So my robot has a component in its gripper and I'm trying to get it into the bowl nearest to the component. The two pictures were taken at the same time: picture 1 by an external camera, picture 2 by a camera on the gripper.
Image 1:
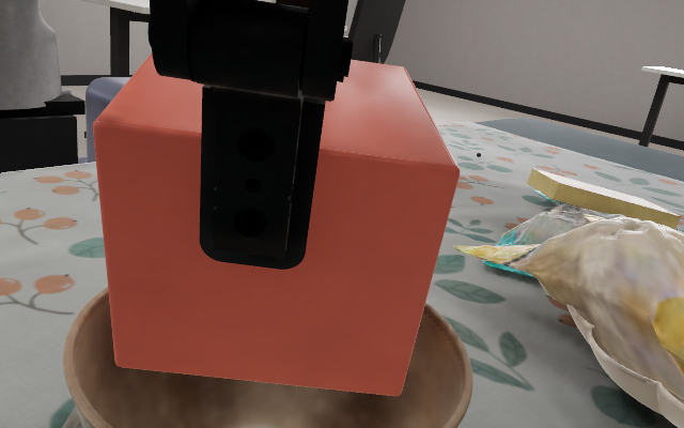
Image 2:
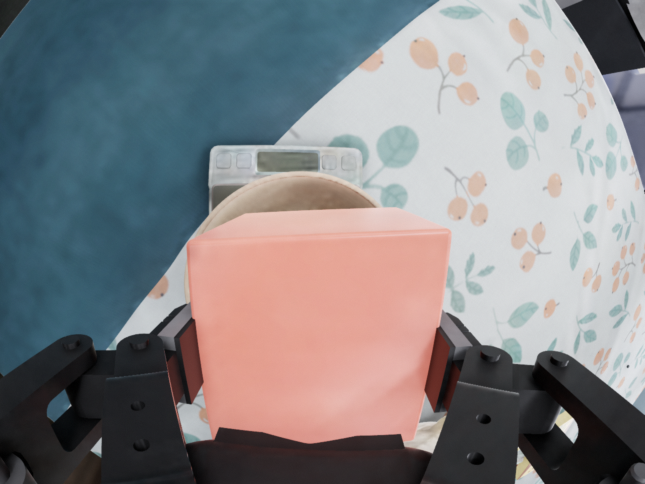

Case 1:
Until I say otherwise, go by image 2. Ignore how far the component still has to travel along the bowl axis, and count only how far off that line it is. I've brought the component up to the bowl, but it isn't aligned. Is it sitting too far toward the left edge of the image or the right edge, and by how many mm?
The right edge, 9.2 mm
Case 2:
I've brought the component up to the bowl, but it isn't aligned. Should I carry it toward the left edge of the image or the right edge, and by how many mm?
The left edge, 9.2 mm
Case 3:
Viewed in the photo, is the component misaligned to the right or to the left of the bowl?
Right
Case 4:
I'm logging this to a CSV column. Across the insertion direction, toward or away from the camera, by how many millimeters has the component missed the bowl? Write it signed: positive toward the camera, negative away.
1.6
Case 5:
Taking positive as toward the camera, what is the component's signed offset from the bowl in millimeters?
+1.6 mm
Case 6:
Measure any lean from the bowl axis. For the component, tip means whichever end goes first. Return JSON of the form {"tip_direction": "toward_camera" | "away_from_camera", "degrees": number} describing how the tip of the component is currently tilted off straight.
{"tip_direction": "away_from_camera", "degrees": 4}
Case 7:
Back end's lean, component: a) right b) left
b
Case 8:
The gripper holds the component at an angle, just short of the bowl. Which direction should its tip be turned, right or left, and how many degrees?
Left, 9 degrees
